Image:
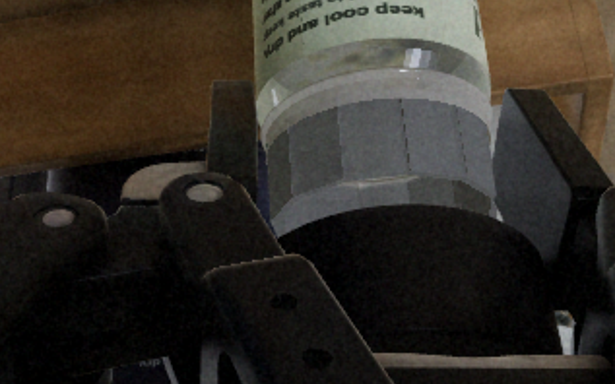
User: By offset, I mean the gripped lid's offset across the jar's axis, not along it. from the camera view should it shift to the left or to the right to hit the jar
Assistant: to the right
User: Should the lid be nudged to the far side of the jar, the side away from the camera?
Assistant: Yes
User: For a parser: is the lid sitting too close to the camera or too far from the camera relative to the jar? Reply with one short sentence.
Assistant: It is too close to the camera.
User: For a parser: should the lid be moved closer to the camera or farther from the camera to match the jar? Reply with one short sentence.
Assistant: It should be moved farther from the camera.
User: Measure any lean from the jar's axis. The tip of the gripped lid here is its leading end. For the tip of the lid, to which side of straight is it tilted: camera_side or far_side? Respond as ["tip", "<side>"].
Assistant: ["tip", "far_side"]
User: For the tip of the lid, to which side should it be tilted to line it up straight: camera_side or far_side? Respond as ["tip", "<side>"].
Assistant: ["tip", "camera_side"]
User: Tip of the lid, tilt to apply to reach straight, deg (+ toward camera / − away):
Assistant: 12°
